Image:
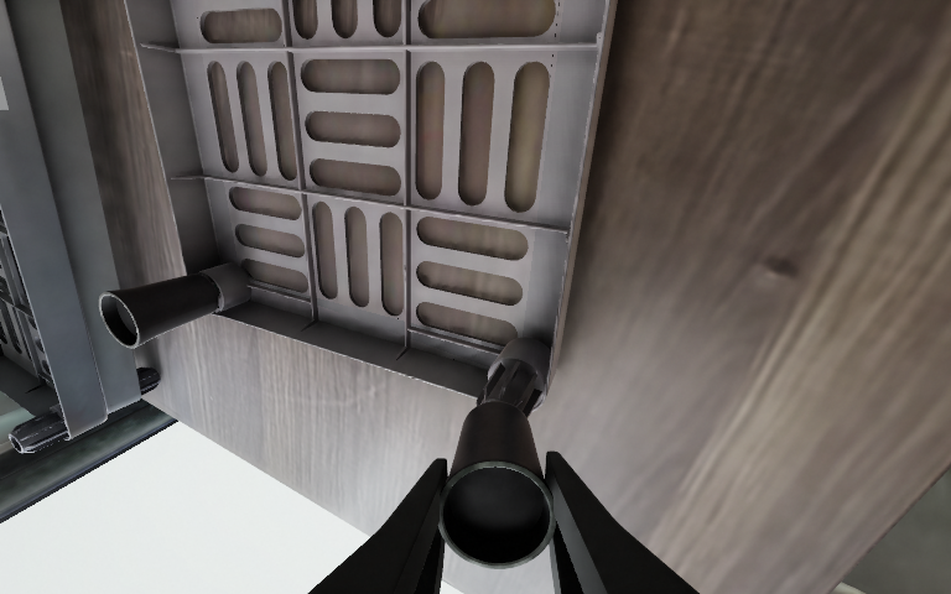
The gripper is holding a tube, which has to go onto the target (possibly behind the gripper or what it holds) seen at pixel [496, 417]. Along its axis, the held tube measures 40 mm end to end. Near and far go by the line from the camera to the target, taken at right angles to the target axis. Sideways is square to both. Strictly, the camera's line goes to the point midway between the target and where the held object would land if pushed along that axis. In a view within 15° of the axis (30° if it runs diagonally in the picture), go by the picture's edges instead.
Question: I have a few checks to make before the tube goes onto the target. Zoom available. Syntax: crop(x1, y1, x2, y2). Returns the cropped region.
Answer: crop(330, 330, 560, 560)
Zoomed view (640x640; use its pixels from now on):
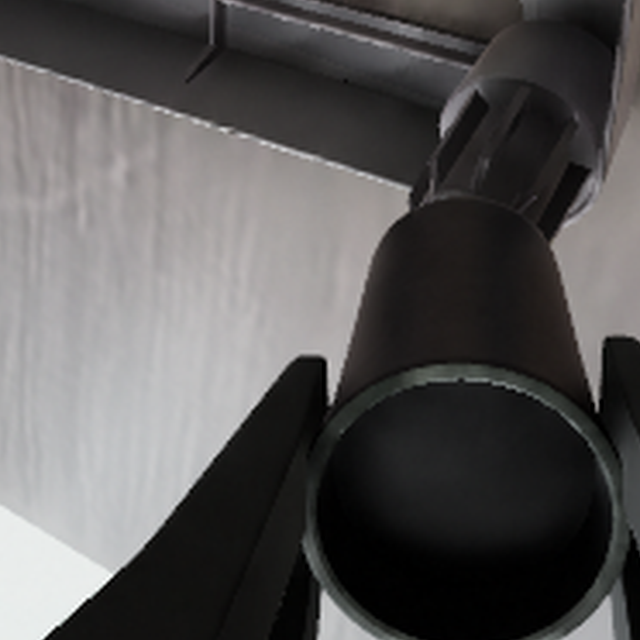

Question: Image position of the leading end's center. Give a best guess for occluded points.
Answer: [464, 281]

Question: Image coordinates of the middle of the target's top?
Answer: [464, 242]

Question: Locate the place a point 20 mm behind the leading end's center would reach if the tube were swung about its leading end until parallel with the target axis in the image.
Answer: [396, 401]

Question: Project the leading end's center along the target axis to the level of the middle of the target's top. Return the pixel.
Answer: [480, 251]

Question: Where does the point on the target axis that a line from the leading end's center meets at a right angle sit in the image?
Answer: [446, 271]

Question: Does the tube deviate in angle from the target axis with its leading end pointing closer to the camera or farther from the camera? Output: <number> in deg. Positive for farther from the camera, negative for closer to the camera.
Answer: 19.1

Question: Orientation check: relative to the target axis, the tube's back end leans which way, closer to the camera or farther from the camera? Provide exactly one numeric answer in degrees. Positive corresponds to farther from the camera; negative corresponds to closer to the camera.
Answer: -19.1

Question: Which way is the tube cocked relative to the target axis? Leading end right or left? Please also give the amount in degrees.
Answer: 13.3° left

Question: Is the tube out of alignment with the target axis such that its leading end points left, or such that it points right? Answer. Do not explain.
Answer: left

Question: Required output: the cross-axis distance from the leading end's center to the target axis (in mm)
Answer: 2
